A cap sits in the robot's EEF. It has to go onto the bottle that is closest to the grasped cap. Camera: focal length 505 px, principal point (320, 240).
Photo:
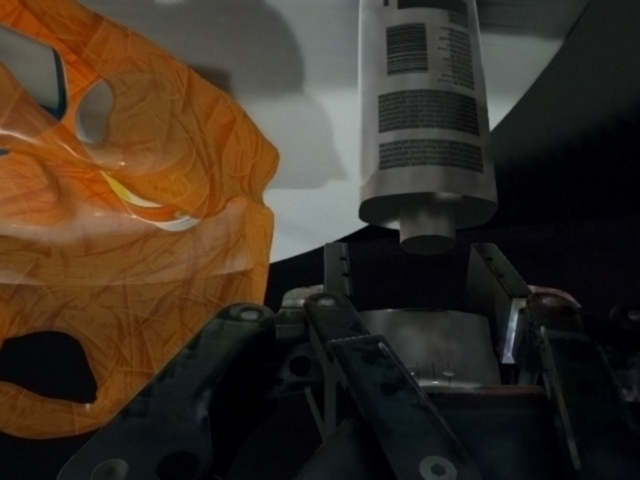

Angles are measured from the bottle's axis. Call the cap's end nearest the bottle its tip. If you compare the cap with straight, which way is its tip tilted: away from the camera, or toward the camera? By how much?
Away from the camera, 7 degrees
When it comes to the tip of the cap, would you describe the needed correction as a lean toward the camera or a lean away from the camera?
Toward
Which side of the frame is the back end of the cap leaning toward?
Right
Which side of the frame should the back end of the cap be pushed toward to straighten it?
Left
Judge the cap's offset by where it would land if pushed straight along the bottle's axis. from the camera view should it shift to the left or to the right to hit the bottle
to the right
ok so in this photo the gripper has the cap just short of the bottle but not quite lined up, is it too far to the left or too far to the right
too far to the left
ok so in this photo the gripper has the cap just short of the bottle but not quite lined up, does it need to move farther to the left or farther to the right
farther to the right
